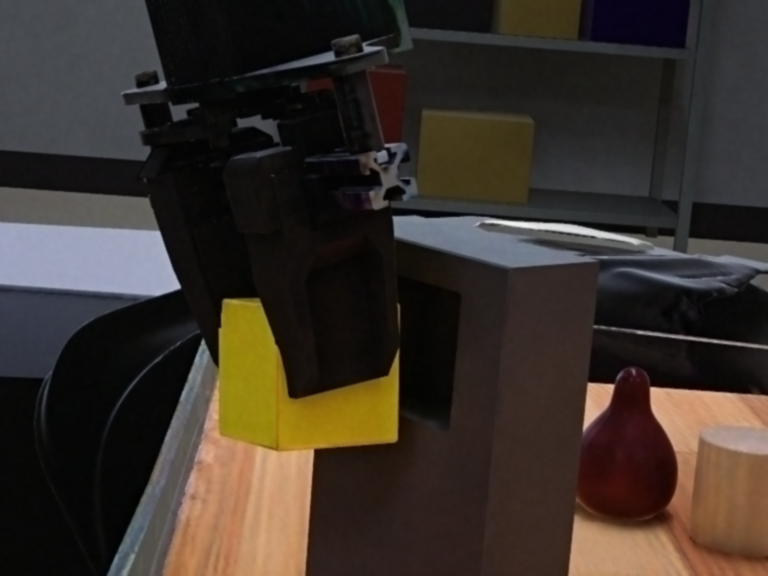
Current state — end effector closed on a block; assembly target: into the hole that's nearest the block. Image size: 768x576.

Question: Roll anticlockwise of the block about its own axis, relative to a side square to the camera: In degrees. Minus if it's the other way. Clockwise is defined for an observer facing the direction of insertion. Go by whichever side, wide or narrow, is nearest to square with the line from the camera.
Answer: -7

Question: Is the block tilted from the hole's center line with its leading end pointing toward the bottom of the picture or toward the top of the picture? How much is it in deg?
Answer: Down, 3°

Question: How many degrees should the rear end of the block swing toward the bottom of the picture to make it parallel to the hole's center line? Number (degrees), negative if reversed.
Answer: 3

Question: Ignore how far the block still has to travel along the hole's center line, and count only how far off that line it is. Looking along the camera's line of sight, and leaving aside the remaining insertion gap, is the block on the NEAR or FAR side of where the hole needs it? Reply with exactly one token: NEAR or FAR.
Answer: FAR

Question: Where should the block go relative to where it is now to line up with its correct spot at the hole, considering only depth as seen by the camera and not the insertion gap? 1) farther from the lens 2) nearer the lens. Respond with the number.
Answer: 2

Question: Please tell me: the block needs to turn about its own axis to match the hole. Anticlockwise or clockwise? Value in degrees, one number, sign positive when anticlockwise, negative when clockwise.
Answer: -8

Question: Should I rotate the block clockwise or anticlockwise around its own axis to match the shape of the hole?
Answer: Clockwise

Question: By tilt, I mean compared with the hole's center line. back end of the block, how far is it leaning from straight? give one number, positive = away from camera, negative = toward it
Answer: +8°

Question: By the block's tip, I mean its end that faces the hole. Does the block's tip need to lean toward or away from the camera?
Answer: It needs to lean away from the camera.
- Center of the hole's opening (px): [411, 348]
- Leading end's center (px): [366, 366]
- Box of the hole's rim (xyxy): [364, 267, 461, 433]
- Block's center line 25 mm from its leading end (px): [264, 372]
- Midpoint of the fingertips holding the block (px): [310, 374]
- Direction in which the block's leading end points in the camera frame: [0.85, -0.02, 0.52]
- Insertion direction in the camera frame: [0.77, -0.06, 0.64]
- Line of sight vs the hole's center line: 50°
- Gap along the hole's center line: 0.6 cm
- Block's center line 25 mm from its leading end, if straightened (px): [273, 378]
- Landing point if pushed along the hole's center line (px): [387, 364]
